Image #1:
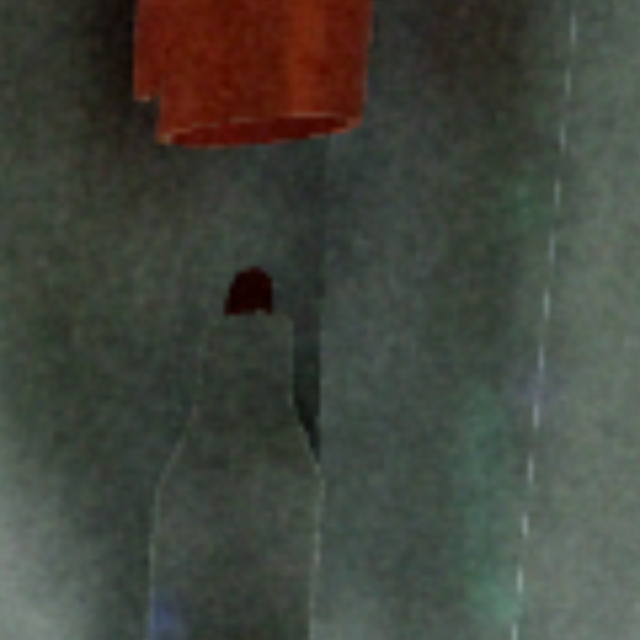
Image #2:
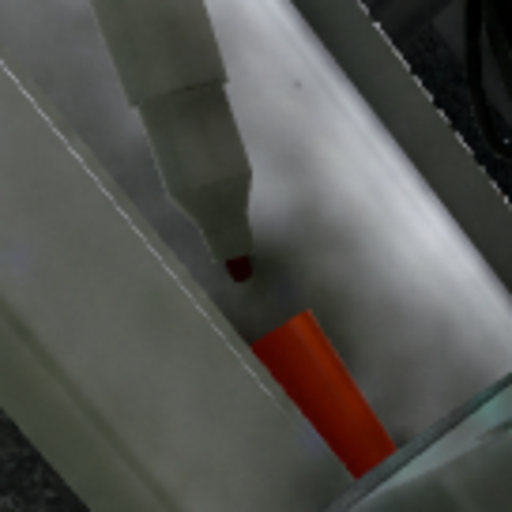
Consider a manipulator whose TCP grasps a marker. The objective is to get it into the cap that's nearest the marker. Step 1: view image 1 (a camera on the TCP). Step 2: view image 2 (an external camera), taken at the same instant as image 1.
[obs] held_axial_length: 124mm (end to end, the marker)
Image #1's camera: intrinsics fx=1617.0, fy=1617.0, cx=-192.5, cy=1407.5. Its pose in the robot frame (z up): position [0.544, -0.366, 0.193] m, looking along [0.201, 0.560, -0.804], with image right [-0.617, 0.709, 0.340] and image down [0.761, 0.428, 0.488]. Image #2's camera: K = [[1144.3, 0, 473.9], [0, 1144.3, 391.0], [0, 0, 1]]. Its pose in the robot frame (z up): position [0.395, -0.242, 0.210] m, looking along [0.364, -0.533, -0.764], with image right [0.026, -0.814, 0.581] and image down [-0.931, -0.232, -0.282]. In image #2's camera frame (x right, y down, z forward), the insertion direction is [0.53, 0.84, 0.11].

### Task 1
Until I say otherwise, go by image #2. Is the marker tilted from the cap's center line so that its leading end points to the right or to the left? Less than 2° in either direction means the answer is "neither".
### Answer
left
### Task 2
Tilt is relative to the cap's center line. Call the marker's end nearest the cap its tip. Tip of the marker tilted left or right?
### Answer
Left
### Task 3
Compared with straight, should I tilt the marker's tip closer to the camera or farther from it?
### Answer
Closer to the camera.
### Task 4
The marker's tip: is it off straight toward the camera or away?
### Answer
Away, by 7.9°.
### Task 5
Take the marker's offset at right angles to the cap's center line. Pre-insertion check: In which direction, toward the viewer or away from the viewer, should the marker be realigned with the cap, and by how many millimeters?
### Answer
Away from the viewer, 1 mm
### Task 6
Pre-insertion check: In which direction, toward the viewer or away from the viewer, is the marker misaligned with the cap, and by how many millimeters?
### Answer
Toward the viewer, 1 mm
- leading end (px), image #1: [251, 271]
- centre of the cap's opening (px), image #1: [258, 131]
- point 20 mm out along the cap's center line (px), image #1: [234, 424]
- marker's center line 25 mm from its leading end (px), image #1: [230, 605]
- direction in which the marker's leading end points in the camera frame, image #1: [0.00, -0.96, -0.27]
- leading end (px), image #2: [244, 281]
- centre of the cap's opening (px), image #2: [267, 335]
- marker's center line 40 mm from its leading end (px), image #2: [157, 31]
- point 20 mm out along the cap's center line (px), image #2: [198, 230]
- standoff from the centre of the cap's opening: 9 mm
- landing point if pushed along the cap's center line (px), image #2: [276, 330]
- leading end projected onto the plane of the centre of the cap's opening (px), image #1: [263, 127]
